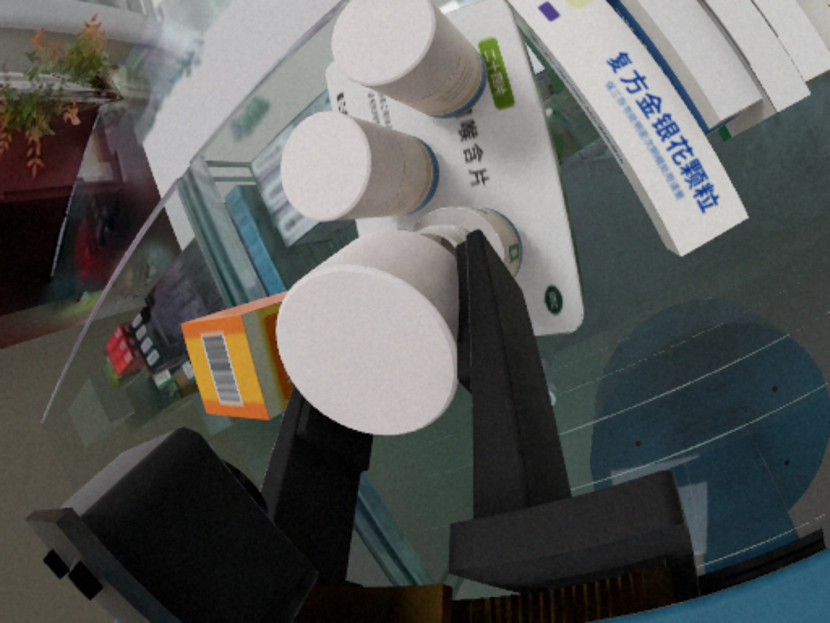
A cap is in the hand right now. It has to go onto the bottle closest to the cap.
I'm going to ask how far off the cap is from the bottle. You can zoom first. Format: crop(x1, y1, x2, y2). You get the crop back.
crop(260, 130, 590, 460)
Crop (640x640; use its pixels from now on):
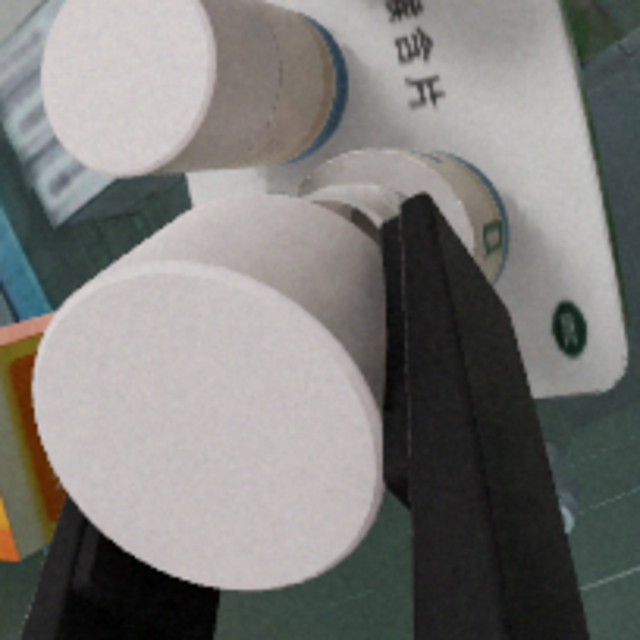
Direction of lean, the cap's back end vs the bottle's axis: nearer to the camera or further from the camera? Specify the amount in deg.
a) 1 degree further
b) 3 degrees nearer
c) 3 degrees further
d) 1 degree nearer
b
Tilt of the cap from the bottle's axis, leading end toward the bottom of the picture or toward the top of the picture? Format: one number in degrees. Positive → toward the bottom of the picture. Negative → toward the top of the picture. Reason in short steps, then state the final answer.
Leading end at x=270, y=342
20 mm back along its center line: x=216, y=417
If it were straight, that would be at x=190, y=381
The difference has a component of 42.5 px toward the bottom of the picture
At about 9.07 px/mm, that's 42.5 / 9.07 = 4.7 mm
Its back end leans asin(4.7 / 20) = 14° that way, so its leading end points toward the top of the picture
=> -14
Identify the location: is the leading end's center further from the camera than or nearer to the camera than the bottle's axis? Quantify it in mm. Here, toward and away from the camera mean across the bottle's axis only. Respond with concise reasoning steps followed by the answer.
Leading end at x=270, y=342, bottle at x=327, y=269
Gap along the axis ≈ 33.6 mm
Pushed straight on, it lands at x=360, y=298
Its miss has a component of 19.0 px nearer to the camera
Scale that way ≈ 5.48 px/mm
Offset = 19.0 / 5.48 = 3.5 mm
=> Nearer, 3.5 mm
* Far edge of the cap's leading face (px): x=154, y=391
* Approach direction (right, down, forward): [0.41, -0.23, 0.88]
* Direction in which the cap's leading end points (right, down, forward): [0.27, -0.42, 0.87]
